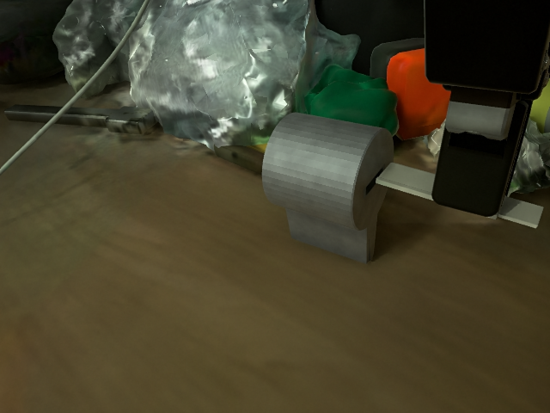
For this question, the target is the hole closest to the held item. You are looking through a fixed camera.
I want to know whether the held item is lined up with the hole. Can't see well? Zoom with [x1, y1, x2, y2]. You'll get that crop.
[290, 40, 540, 290]
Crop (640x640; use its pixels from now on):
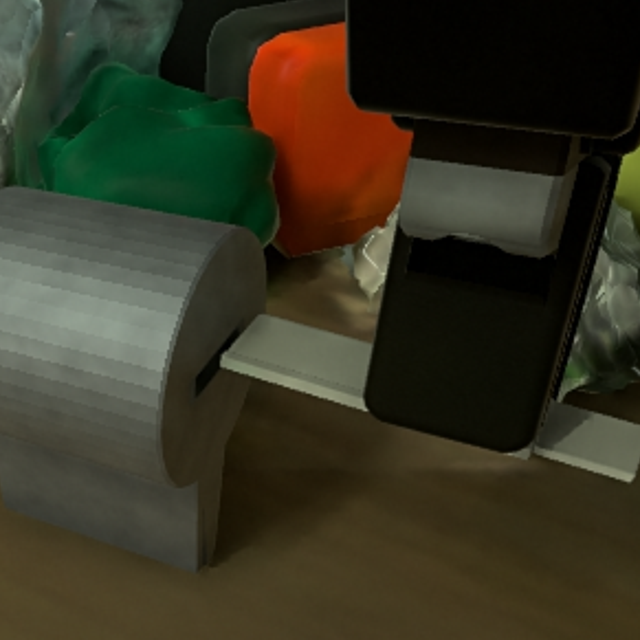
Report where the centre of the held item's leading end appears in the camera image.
[240, 338]
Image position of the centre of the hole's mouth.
[217, 360]
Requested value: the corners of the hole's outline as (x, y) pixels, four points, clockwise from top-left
[239, 322], [238, 344], [194, 400], [195, 378]
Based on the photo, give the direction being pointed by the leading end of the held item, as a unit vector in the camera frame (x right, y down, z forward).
[-0.83, -0.31, 0.47]
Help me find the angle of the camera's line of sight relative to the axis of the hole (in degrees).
72 deg
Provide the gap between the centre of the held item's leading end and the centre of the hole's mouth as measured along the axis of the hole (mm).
3.2 mm
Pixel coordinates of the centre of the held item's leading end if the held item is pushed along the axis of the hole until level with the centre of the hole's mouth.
[220, 334]
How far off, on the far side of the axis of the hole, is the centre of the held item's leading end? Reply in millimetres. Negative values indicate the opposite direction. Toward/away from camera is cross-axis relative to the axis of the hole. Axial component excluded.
-1.9
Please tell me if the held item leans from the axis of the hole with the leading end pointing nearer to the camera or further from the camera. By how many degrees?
nearer, 1 deg
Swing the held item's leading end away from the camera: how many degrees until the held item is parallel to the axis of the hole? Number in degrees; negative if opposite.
1
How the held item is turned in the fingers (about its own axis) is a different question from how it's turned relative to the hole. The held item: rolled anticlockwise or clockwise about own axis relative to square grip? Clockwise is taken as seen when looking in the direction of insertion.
anticlockwise
